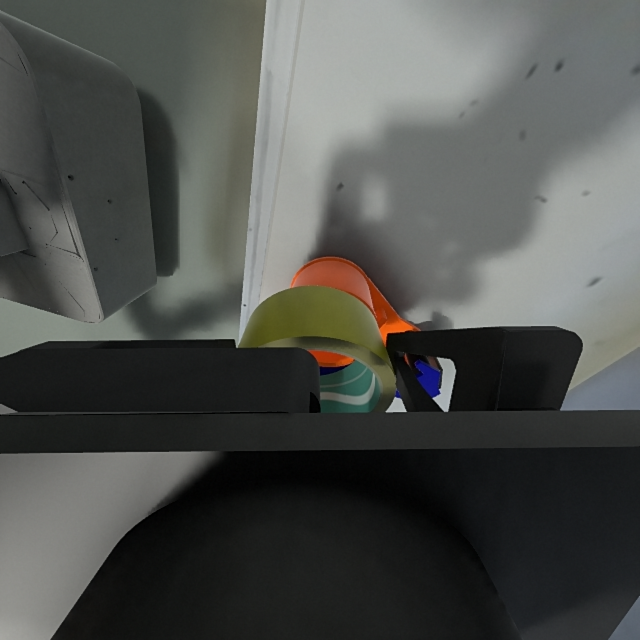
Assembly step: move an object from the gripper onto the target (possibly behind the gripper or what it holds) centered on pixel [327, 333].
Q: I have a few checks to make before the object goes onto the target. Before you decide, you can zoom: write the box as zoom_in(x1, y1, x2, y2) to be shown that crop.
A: zoom_in(190, 200, 410, 420)
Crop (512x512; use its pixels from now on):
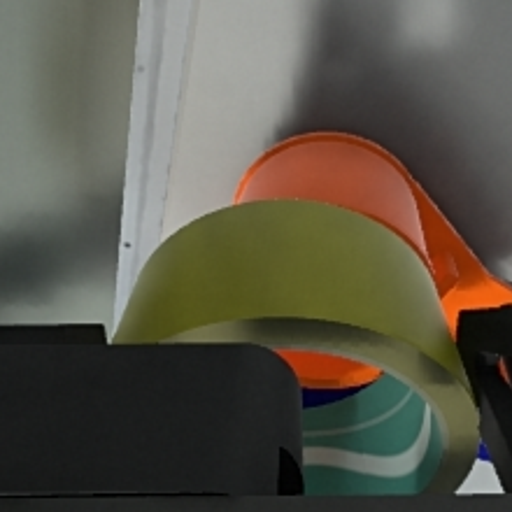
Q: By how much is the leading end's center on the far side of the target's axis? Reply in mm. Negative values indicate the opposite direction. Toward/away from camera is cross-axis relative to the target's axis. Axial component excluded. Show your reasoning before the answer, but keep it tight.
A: Leading end at (285, 331), target at (319, 311)
Gap along the axis ≈ 7.4 mm
Pushed straight on, it lands at (288, 316)
Its miss has a component of 9.1 px away from the camera
Scale that way ≈ 2.4 px/mm
Offset = 9.1 / 2.4 = 3.8 mm
Final answer: 3.8
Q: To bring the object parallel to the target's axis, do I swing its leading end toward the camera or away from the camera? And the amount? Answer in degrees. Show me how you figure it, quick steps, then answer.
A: Leading end at (285, 331)
10 mm back along its center line: (285, 355)
If it were straight, that would be at (282, 354)
The difference has a component of 0.5 px away from the camera
At about 2.44 px/mm, that's 0.5 / 2.44 = 0.2 mm
Its back end leans asin(0.2 / 10) = 1° that way, so its leading end points toward the camera
Final answer: away, 1°
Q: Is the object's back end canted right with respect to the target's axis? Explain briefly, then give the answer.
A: Leading end at (285, 331)
10 mm back along its center line: (285, 355)
If it were straight, that would be at (282, 354)
The difference has a component of 3.2 px right
At about 3.38 px/mm, that's 3.2 / 3.38 = 0.9 mm
Its back end leans asin(0.9 / 10) = 5° that way, so its leading end points left
Final answer: yes
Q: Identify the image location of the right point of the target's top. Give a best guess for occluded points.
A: (435, 325)
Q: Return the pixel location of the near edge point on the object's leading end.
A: (298, 197)
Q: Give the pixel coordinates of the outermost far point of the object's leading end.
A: (276, 425)
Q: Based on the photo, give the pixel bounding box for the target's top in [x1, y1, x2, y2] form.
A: [205, 208, 436, 390]
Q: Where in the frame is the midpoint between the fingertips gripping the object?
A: (282, 341)
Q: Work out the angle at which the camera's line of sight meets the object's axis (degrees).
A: 43°
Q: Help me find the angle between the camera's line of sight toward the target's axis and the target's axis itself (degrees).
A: 39°
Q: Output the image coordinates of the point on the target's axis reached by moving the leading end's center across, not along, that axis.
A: (318, 326)
